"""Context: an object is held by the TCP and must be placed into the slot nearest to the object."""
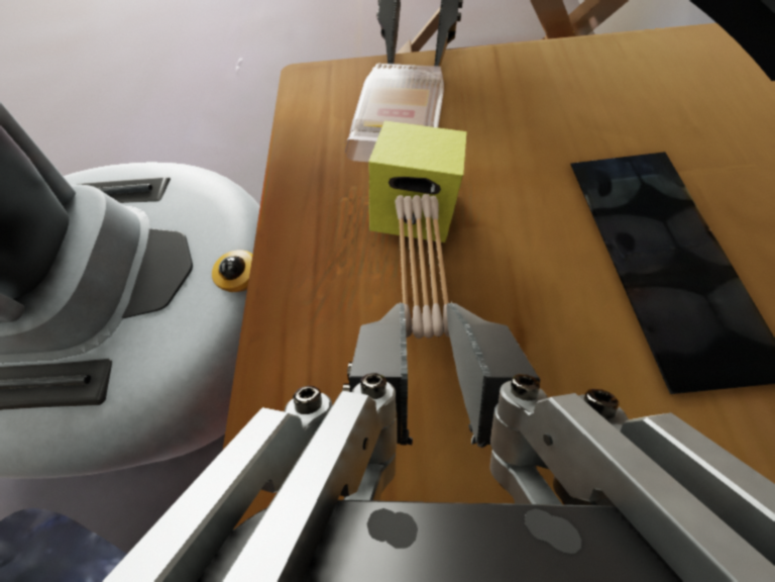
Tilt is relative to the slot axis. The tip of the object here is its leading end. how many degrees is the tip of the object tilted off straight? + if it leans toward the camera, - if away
+13°
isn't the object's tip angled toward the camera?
yes
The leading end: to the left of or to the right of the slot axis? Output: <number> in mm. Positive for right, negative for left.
1.9
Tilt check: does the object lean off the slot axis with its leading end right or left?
Left
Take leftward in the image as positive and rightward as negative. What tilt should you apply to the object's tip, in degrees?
-14°
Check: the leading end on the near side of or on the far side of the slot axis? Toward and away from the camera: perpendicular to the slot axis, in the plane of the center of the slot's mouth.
Far side
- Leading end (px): (416, 195)
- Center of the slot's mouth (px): (414, 184)
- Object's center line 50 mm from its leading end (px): (424, 291)
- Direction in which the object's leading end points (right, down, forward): [-0.03, -0.92, 0.39]
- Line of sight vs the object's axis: 51°
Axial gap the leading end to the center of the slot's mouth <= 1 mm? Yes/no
No
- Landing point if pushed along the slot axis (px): (417, 187)
